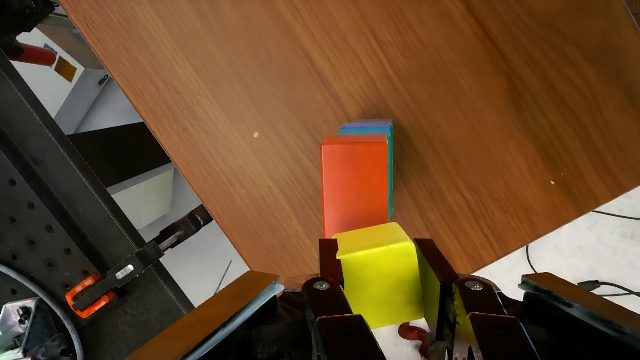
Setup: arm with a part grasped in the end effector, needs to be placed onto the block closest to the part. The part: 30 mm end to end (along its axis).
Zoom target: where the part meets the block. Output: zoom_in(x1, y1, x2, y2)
zoom_in(180, 10, 530, 360)
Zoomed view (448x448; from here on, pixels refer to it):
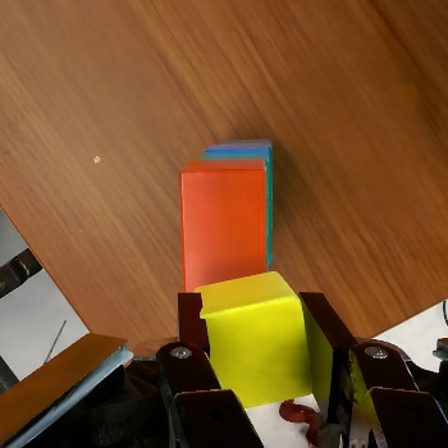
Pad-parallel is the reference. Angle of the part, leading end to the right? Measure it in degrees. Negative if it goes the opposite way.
0
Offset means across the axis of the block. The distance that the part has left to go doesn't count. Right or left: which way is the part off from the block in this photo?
It's off to the right.
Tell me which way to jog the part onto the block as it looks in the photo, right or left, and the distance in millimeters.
Left, 9 millimeters
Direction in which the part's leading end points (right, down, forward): [-0.02, -0.14, 0.99]
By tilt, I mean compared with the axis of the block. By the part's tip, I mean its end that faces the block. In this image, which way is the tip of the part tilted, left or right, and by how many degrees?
Left, 9 degrees
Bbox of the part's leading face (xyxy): [191, 269, 293, 370]
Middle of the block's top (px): (223, 255)
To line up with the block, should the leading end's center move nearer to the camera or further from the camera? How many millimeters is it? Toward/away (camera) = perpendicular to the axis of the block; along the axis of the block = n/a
17 mm nearer
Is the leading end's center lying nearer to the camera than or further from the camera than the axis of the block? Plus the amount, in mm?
17 mm further
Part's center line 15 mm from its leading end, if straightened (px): (242, 340)
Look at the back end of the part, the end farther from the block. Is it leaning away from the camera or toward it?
Toward it
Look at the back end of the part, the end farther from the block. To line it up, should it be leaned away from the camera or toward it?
Away
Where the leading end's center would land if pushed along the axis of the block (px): (244, 304)
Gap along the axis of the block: 14 mm
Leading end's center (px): (243, 320)
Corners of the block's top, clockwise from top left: (178, 170), (266, 168), (267, 337), (184, 335)
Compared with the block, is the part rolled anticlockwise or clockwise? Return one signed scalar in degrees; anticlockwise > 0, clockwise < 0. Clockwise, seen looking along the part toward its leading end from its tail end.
9
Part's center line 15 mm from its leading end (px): (250, 336)
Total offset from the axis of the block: 19 mm
